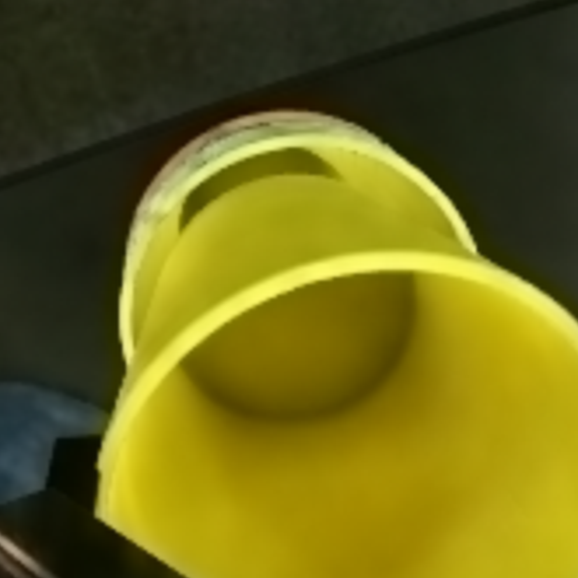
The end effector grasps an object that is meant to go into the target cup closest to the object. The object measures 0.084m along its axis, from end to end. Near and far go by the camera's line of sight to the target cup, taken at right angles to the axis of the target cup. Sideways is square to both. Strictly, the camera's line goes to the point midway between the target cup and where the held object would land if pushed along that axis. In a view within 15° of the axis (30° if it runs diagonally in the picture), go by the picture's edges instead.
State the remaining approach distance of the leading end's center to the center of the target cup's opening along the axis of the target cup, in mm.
3 mm
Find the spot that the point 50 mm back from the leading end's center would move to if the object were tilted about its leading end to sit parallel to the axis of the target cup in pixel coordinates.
(324, 390)
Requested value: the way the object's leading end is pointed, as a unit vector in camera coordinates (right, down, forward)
[-0.05, -0.39, 0.92]
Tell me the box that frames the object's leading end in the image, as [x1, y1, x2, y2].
[156, 172, 419, 422]
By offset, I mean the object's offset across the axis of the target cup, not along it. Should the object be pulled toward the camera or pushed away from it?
pushed
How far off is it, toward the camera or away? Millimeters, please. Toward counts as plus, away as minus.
+6 mm
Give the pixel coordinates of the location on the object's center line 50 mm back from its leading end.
(331, 411)
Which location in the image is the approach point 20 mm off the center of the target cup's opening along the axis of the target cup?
(319, 351)
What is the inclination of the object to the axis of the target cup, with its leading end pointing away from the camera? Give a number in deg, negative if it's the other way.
-4.6
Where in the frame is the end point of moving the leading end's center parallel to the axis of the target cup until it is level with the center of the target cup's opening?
(288, 298)
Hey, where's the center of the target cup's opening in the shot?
(306, 320)
